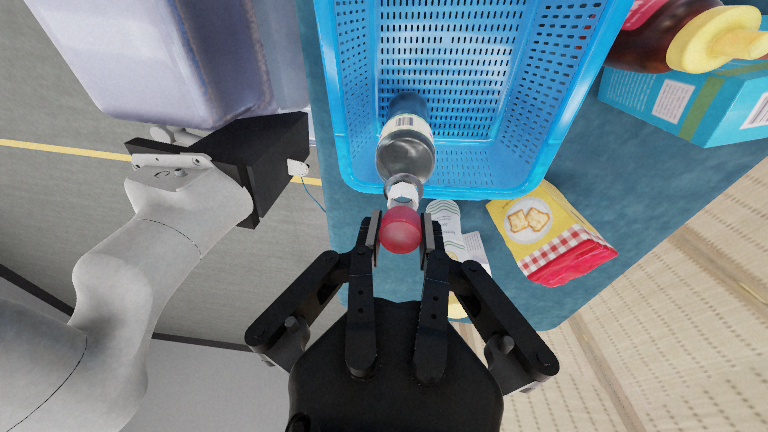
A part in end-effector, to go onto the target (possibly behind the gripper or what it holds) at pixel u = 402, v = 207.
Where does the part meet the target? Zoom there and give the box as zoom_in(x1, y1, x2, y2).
zoom_in(360, 170, 460, 270)
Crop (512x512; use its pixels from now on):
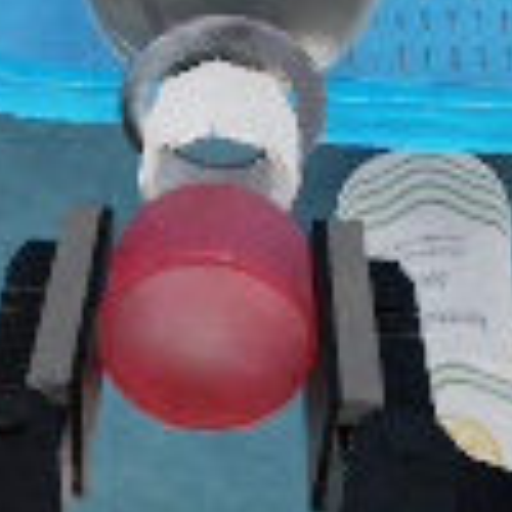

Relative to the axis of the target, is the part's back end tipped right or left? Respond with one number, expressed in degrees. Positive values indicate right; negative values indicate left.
-0.6

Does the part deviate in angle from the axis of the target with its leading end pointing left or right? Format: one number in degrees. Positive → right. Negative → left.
0.6

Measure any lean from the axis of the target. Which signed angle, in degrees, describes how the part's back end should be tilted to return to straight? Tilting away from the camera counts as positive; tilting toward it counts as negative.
+12.8°

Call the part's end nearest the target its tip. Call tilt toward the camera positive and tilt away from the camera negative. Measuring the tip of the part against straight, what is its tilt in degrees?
-12.8°

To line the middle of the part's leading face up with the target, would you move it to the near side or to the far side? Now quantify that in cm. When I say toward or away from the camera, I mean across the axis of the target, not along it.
Near side, 0.75 cm

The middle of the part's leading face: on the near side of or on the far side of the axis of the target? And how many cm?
Far side, 0.75 cm
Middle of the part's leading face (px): [211, 271]
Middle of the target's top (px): [217, 190]
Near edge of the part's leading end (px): [216, 181]
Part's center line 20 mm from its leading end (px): [205, 344]
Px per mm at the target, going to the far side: 5.2
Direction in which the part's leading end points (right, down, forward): [0.10, -0.47, 0.88]
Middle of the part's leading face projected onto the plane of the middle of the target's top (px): [213, 228]
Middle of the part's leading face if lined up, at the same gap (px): [215, 233]
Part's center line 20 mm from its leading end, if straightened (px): [205, 370]
